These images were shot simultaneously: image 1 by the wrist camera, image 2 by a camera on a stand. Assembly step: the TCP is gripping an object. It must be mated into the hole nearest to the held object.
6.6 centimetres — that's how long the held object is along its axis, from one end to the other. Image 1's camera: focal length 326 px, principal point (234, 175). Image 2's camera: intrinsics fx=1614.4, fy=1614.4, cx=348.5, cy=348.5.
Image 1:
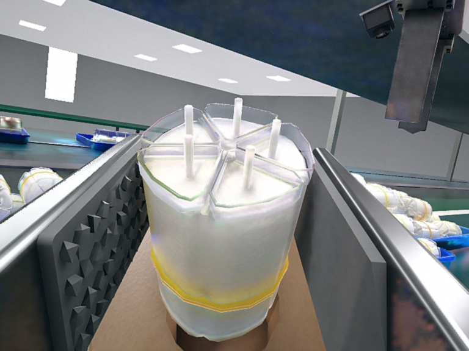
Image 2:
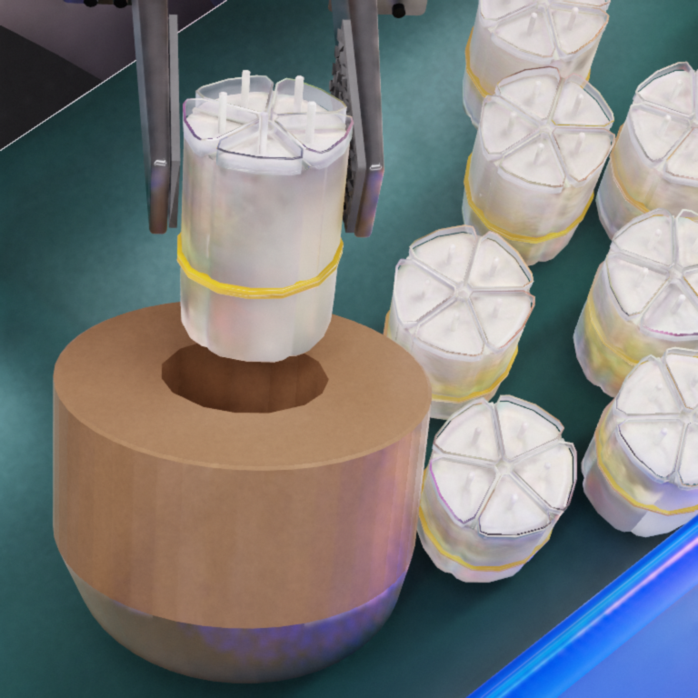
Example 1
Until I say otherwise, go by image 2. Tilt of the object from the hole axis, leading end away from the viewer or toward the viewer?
away
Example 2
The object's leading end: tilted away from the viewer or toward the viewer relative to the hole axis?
away
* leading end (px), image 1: (218, 286)
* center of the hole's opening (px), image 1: (223, 302)
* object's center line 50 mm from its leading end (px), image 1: (225, 174)
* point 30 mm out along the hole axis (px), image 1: (224, 269)
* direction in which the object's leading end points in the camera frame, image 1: [-0.07, 0.77, 0.64]
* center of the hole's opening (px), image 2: (244, 374)
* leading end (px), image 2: (254, 320)
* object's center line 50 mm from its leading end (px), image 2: (265, 149)
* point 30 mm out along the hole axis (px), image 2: (251, 267)
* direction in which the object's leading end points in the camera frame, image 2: [-0.09, 0.80, 0.59]
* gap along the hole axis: 15.4 mm
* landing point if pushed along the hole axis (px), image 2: (251, 374)
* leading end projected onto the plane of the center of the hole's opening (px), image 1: (218, 301)
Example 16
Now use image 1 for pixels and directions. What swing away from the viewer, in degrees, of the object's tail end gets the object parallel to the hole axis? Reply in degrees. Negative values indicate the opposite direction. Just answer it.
-11
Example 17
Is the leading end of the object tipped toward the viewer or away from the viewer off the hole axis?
toward
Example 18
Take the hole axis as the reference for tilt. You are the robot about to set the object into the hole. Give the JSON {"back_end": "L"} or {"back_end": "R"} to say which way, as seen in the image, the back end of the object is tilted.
{"back_end": "R"}
